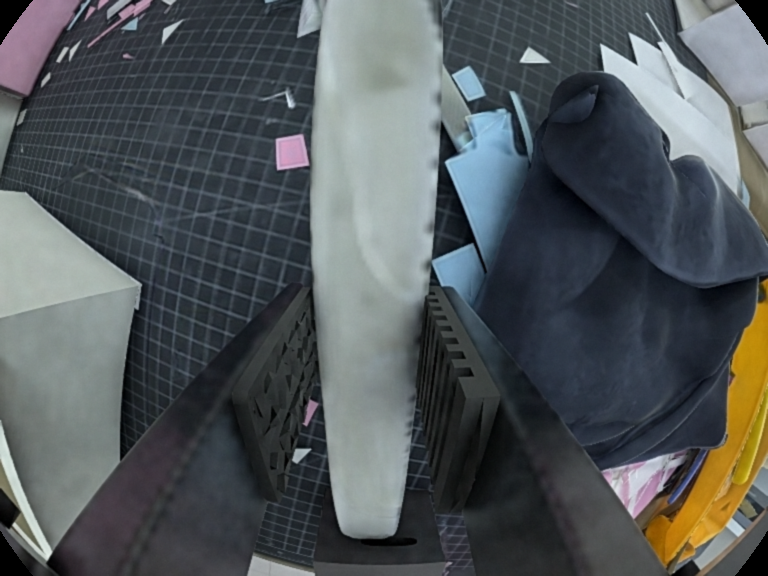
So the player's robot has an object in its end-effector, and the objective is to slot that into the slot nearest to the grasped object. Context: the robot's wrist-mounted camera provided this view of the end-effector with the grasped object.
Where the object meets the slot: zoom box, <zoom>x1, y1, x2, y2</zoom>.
<zoom>260, 326, 510, 576</zoom>
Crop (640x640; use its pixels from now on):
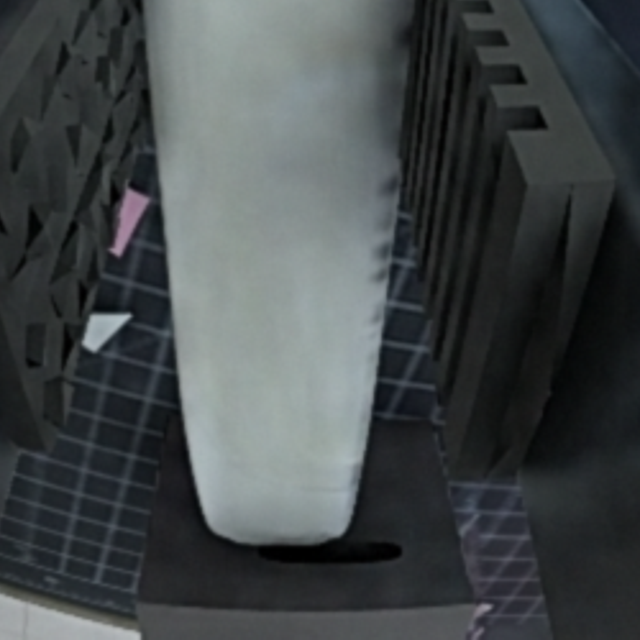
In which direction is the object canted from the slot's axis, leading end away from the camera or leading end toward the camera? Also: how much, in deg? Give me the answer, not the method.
15° away
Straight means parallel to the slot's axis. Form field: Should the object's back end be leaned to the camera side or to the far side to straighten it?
The back end should be leaned 15° to the far side.
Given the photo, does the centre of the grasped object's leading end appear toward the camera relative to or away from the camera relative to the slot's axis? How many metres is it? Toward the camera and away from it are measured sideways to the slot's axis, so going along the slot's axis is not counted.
0.0007 m toward
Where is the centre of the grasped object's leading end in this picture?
(277, 541)
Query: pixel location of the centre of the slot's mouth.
(330, 552)
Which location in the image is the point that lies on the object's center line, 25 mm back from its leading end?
(278, 484)
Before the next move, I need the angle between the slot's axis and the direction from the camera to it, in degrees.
36
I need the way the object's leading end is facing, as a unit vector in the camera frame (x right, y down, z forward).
[-0.04, 0.92, 0.38]
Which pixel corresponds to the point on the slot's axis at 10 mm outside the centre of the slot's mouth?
(333, 521)
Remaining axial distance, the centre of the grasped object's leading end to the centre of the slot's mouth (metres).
0.0035 m
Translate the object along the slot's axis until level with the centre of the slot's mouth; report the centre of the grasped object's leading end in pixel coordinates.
(277, 551)
